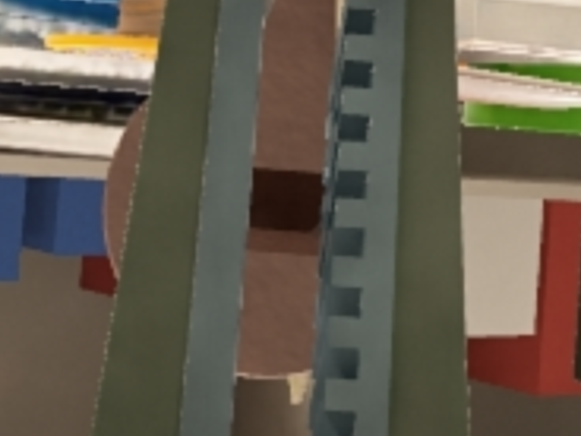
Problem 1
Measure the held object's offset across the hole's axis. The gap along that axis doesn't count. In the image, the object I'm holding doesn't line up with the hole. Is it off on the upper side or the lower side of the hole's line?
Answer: upper
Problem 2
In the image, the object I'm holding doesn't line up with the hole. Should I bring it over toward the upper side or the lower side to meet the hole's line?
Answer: lower
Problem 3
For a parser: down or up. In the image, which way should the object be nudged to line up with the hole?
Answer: down
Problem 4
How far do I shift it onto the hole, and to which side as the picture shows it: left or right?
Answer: 1.7 mm to the right
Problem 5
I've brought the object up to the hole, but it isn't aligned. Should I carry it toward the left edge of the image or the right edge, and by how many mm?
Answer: The right edge, 1.7 mm
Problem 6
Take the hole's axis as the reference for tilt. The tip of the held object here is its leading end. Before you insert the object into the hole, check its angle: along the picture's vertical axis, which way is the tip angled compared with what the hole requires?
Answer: Down
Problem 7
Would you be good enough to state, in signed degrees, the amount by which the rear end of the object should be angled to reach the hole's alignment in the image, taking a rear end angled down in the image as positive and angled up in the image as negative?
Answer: +16°
